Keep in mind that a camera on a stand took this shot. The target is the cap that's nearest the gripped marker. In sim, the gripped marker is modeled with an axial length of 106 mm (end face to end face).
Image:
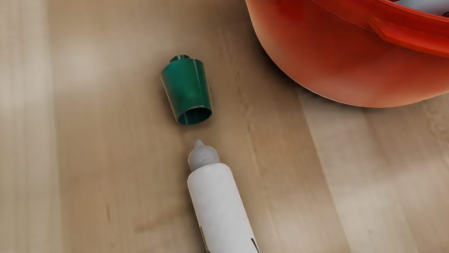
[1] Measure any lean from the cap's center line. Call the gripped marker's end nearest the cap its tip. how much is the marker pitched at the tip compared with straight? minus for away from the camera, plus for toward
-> -2°

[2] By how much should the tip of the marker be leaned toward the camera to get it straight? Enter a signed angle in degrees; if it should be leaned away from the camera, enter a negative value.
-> 2°

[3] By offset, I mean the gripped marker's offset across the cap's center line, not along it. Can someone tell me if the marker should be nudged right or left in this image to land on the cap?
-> It should be nudged right.

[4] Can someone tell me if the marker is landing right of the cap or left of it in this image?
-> It's landing left of it.
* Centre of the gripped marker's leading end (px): (196, 138)
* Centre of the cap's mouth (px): (194, 116)
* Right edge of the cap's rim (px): (211, 111)
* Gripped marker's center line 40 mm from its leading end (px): (227, 235)
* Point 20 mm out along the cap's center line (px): (207, 161)
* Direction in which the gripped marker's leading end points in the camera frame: [-0.30, -0.85, 0.43]
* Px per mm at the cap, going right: 2.5
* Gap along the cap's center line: 9.6 mm
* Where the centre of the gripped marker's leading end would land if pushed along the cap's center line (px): (191, 117)
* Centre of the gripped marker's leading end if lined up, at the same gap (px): (200, 137)
